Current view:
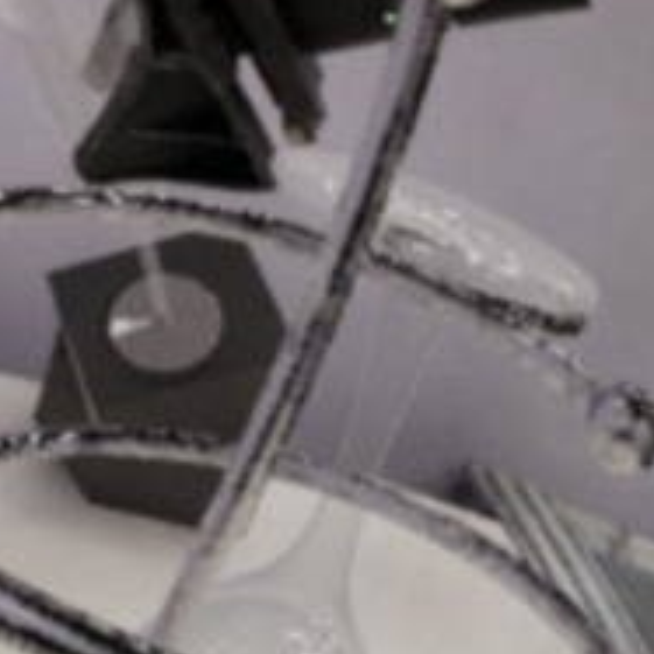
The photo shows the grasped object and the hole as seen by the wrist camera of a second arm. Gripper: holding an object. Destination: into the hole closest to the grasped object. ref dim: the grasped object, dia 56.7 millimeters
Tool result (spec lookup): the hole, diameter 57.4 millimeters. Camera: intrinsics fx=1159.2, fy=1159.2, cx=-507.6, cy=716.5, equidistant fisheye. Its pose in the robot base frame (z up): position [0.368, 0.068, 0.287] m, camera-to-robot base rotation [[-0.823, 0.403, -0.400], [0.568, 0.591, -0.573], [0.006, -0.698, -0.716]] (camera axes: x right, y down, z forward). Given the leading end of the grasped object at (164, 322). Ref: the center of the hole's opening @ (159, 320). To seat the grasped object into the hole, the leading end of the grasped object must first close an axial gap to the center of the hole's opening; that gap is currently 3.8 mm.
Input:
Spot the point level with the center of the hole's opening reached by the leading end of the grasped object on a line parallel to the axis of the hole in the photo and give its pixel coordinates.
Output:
(165, 327)
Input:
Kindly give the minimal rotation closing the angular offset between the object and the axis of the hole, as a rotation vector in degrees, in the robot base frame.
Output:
[-1, -3, 0]
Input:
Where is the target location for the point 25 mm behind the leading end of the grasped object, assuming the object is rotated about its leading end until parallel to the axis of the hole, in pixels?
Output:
(158, 289)
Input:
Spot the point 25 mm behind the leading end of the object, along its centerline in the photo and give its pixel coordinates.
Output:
(157, 291)
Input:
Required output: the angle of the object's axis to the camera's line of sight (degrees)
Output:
36
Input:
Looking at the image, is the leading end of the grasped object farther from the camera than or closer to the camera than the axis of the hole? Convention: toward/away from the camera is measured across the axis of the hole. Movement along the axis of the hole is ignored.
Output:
Closer
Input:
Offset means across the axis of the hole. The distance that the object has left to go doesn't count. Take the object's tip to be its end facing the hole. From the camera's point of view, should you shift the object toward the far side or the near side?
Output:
The far side
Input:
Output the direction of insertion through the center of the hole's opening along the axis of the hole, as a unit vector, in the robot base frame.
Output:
[-0.63, 0.07, -0.78]
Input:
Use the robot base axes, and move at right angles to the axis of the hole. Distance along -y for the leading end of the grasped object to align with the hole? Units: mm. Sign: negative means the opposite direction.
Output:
5
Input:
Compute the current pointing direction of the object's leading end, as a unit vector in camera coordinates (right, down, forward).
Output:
[0.59, 0.30, 0.75]
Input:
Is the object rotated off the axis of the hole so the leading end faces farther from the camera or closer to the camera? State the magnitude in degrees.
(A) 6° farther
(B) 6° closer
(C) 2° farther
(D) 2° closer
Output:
C
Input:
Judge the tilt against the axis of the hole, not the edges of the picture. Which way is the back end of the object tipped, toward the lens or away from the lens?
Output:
Toward the lens
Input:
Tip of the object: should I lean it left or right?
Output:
Left.
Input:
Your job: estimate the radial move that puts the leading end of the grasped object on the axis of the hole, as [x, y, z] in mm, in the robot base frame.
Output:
[-1.7, -4.8, 1.0]
